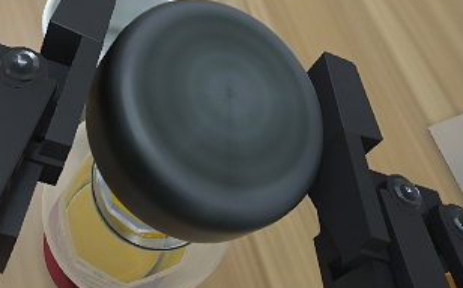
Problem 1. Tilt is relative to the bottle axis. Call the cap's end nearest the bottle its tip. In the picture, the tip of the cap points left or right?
left
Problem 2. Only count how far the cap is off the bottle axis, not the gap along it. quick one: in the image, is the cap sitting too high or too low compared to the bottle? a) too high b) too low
b
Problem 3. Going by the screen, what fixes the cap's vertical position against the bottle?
Bring it higher
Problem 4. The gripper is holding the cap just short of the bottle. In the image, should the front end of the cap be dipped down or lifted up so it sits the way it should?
up
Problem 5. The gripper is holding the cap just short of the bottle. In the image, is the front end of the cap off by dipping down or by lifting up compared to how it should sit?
down
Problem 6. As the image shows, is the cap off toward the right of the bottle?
No
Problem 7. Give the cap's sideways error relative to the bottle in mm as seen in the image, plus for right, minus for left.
-0.9 mm
